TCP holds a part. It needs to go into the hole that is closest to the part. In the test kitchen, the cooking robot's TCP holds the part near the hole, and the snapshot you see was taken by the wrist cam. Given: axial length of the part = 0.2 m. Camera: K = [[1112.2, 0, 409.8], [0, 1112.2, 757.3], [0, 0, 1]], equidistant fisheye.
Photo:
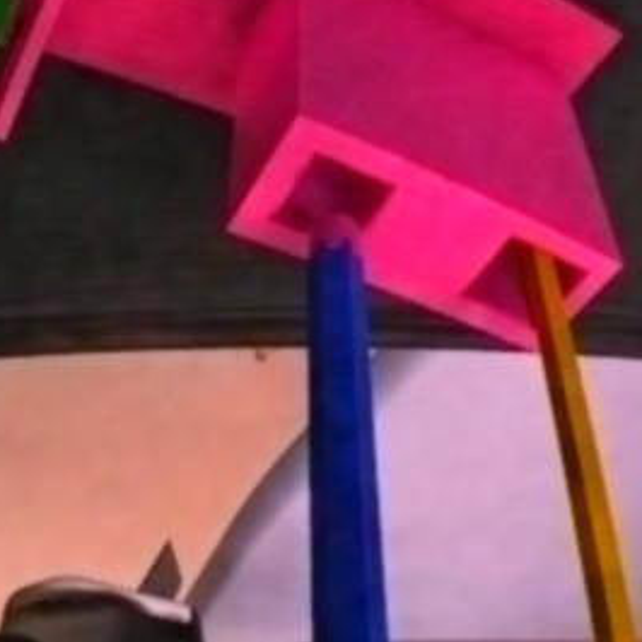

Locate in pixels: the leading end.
x=334, y=231

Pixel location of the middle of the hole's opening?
x=331, y=202

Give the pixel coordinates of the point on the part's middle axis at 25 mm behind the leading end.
x=336, y=301

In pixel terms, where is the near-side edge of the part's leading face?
x=333, y=210

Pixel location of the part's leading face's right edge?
x=359, y=229

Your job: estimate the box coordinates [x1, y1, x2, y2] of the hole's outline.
[269, 152, 396, 249]

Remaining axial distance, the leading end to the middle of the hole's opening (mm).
8 mm

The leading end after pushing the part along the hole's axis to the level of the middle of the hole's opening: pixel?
x=333, y=209

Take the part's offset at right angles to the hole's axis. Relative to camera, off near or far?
Far

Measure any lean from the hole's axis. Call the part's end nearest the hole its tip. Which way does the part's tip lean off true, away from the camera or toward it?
Away

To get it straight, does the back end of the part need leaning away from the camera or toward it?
Away from the camera

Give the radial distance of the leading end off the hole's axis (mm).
2 mm

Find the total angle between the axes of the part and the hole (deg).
4 degrees
